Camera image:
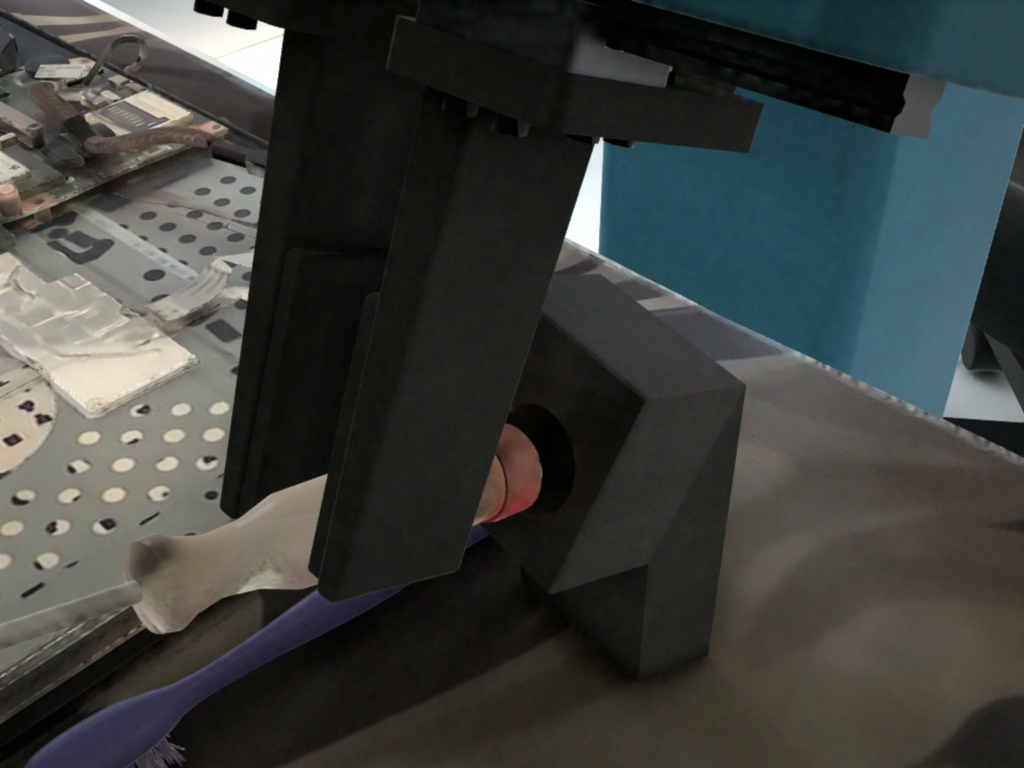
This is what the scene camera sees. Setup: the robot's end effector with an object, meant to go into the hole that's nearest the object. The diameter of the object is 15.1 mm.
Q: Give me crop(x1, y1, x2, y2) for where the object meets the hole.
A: crop(180, 220, 670, 710)
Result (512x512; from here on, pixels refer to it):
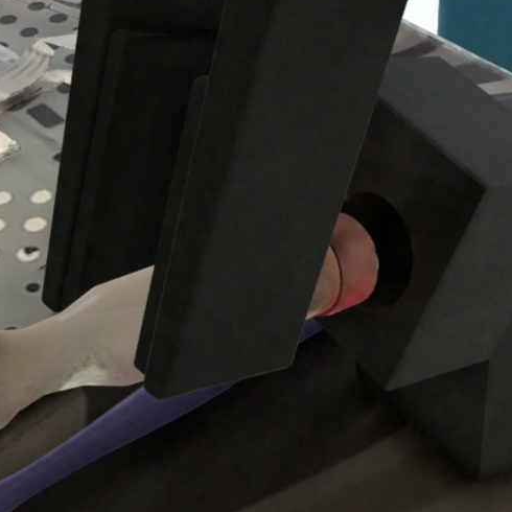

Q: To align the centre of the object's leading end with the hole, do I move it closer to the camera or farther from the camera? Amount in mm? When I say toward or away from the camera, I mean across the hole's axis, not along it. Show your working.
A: Leading end at (350, 255), hole at (365, 251)
Gap along the axis ≈ 3.8 mm
Pushed straight in, it lands at (366, 252)
Its miss has a component of 1.1 px closer to the camera
Scale that way ≈ 4.58 px/mm
Offset = 1.1 / 4.58 = 0.2 mm
So: Farther, 0.2 mm

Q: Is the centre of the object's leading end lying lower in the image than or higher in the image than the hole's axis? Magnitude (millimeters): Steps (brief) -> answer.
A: Leading end at (350, 255), hole at (365, 251)
Gap along the axis ≈ 3.8 mm
Pushed straight in, it lands at (366, 252)
Its miss has a component of 1.2 px down in the image
Scale that way ≈ 6.23 px/mm
Offset = 1.2 / 6.23 = 0.2 mm
So: Lower, 0.2 mm

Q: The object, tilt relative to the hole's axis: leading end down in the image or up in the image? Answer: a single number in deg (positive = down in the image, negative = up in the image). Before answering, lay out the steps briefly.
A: Leading end at (350, 255)
50 mm back along its center line: (83, 345)
If it were straight, that would be at (92, 305)
The difference has a component of 38.1 px down in the image
At about 7.64 px/mm, that's 38.1 / 7.64 = 5.0 mm
Its tail end leans asin(5.0 / 50) = 6° that way, so its leading end points up in the image
So: -6

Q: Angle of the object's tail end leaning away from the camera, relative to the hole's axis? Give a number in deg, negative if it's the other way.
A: 5
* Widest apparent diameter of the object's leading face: 93 px
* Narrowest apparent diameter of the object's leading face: 62 px
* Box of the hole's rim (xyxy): [321, 191, 412, 312]
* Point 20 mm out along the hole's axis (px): (276, 268)
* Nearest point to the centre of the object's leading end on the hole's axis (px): (349, 254)
